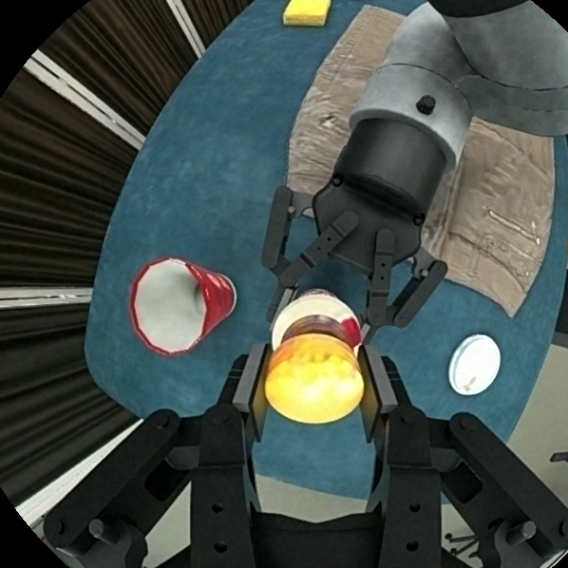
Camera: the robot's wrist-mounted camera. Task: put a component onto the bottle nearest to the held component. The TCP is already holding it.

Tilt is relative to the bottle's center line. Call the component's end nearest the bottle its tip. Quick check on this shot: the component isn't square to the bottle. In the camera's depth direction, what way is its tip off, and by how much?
Toward the camera, 18°

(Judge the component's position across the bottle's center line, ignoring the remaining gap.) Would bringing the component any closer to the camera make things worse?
No

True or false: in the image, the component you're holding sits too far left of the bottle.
True

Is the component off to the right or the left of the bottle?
It's off to the left.

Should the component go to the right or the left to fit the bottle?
It should go to the right.
